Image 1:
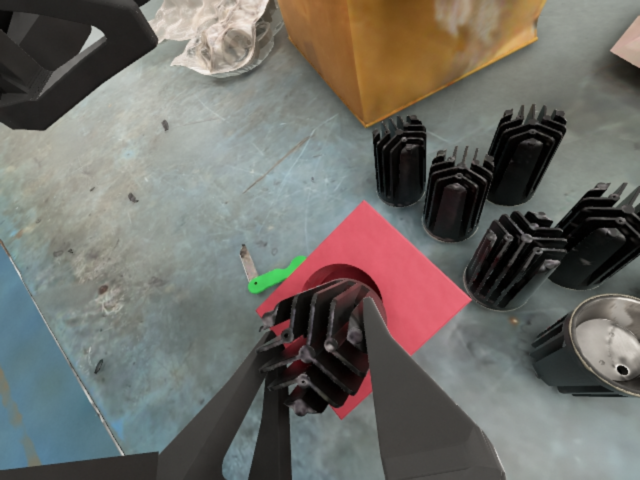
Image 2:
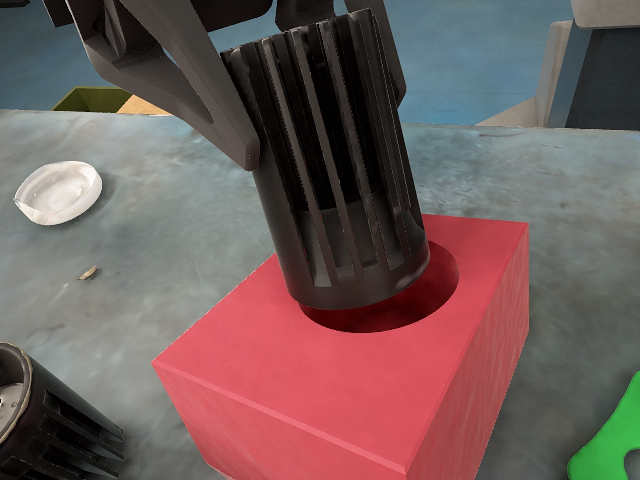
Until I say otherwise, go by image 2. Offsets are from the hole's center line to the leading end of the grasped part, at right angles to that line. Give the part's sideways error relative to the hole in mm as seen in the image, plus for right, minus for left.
-5.3 mm

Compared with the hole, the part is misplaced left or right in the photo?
Left

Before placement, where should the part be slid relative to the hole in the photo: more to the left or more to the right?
It should be slid more to the right.

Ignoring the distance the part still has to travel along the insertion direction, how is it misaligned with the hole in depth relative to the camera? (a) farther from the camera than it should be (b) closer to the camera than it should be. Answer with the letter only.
a

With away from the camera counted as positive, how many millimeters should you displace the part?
-6.4 mm

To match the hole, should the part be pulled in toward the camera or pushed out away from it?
Pulled in

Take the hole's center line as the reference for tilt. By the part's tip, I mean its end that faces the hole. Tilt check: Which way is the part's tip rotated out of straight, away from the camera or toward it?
The tip is rotated 3.0° toward the camera.

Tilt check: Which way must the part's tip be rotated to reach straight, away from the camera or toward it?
The tip must be rotated 3.0° away from the camera.

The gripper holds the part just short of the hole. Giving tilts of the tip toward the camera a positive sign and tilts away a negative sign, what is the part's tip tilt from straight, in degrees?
+3.0°

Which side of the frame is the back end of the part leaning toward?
Left
